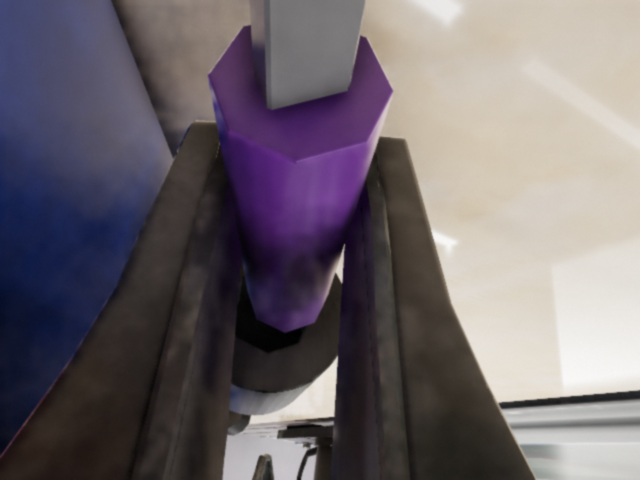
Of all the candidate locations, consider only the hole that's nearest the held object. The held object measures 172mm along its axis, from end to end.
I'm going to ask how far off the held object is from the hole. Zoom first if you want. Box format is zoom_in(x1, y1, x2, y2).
zoom_in(150, 120, 440, 410)
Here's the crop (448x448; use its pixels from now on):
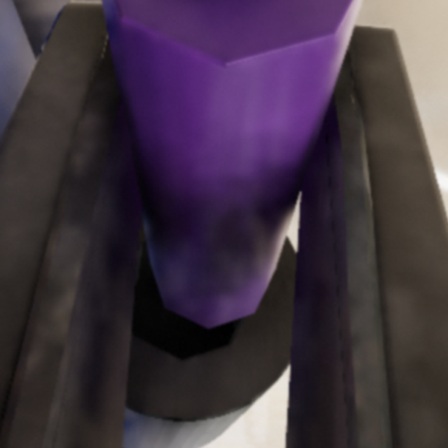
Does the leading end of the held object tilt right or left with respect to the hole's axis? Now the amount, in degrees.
5° right
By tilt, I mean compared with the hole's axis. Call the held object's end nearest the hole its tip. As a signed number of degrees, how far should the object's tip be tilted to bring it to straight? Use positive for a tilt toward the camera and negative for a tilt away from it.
+4°
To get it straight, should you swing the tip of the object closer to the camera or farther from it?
closer
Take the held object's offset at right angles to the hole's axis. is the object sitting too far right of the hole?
yes
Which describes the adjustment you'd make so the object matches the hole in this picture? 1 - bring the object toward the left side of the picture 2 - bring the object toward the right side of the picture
1
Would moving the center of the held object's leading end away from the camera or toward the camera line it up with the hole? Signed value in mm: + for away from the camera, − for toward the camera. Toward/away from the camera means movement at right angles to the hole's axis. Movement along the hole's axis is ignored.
-3
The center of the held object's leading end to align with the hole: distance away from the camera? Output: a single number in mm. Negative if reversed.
-3
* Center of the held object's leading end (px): [212, 267]
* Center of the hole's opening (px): [187, 291]
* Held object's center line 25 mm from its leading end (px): [217, 191]
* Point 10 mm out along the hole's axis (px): [195, 266]
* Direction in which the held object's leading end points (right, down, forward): [-0.08, 0.38, 0.92]
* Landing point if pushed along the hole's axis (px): [208, 278]
